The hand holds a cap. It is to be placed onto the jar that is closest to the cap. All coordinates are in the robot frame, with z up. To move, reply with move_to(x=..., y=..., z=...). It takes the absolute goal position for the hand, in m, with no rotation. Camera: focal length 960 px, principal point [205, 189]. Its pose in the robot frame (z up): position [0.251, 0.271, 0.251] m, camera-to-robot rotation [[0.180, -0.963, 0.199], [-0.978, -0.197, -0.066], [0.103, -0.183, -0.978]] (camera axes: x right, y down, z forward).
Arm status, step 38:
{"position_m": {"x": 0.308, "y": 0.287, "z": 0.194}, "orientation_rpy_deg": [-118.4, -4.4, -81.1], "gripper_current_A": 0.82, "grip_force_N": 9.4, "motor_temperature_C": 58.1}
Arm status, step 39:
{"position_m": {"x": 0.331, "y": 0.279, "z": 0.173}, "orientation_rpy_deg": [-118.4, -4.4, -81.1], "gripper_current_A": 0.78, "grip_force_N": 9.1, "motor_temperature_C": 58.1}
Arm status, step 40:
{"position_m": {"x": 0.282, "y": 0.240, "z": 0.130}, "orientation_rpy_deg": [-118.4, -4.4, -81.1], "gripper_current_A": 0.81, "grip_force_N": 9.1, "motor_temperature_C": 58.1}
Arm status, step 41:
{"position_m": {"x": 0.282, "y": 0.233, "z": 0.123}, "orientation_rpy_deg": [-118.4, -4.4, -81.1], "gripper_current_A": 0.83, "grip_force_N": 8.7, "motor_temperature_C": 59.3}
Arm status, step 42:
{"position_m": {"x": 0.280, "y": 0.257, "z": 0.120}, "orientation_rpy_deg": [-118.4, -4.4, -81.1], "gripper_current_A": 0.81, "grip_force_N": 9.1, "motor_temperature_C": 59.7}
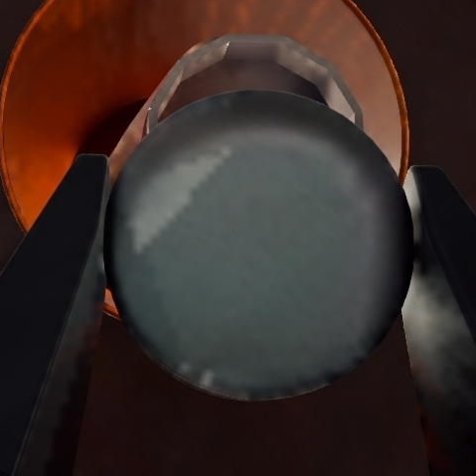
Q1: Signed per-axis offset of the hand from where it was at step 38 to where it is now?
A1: {"x": -0.028, "y": -0.030, "z": -0.074}
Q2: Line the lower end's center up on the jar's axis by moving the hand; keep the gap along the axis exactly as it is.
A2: move_to(x=0.300, y=0.258, z=0.120)
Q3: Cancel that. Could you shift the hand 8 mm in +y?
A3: move_to(x=0.280, y=0.265, z=0.120)
